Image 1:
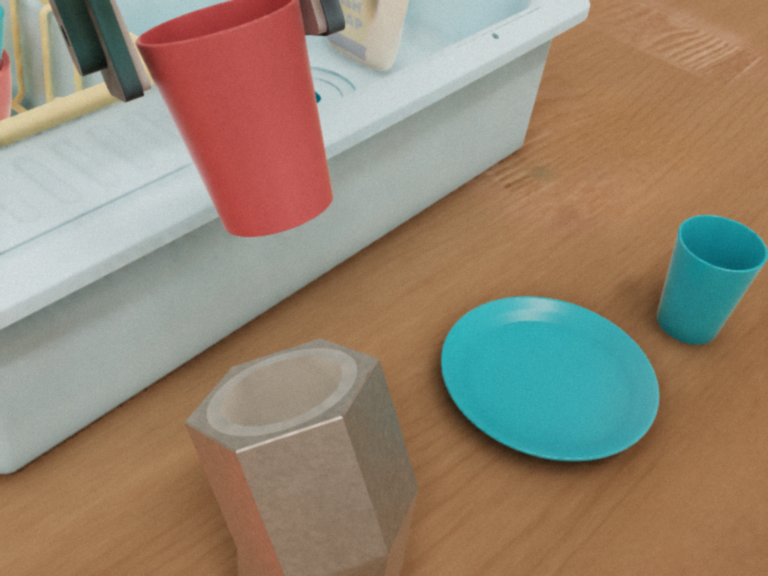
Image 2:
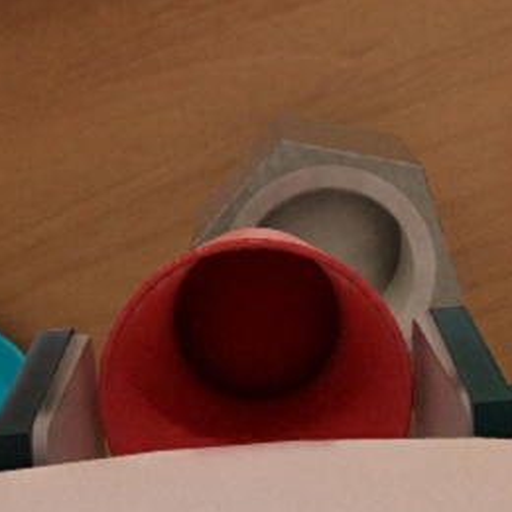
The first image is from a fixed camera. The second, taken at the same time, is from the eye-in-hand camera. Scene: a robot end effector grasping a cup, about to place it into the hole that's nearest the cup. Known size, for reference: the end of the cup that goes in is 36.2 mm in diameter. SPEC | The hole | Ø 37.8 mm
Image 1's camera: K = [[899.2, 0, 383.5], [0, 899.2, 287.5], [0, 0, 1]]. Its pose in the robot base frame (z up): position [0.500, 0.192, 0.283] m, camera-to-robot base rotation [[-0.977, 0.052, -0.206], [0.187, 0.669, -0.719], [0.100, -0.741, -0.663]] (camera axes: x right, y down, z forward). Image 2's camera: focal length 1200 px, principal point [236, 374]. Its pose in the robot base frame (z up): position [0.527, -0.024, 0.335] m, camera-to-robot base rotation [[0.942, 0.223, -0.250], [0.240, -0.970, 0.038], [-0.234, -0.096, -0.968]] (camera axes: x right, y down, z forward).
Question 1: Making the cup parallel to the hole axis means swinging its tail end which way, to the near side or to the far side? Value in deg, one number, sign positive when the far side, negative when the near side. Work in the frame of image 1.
5
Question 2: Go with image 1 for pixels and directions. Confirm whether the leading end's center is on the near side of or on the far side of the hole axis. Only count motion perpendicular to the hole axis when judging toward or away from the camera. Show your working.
Image 1: leading end at [278, 210], hole at [282, 389]
Image 2: leading end at [256, 316], hole at [327, 273]
Let g be the gap along the axis, d the offset away from image 1's camera, and s the offset to the right in image 1
s ≈ 15.9 mm
In image 1 it looks 46.2 mm out along the axis: 0.89 g + 0.46 d - 0.01 s = 46.2
In image 2 it looks 4.8 mm out along the axis: 0.25 g + 0.91 d - 0.32 s = 4.8
Solving: g = 54.2 mm, d = -4.0 mm
So: near side
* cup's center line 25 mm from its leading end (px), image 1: [251, 125]
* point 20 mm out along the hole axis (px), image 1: [261, 331]
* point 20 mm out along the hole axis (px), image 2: [332, 297]
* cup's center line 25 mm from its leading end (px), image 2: [255, 348]
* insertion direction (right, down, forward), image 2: [0.02, -0.32, 0.95]
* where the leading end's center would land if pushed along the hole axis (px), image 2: [257, 247]
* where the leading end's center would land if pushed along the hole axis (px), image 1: [334, 376]
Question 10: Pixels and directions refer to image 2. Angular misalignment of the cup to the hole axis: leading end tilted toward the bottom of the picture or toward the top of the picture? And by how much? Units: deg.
down, 5°
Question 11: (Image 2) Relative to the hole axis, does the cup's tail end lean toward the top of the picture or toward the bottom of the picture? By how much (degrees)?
up, 5°
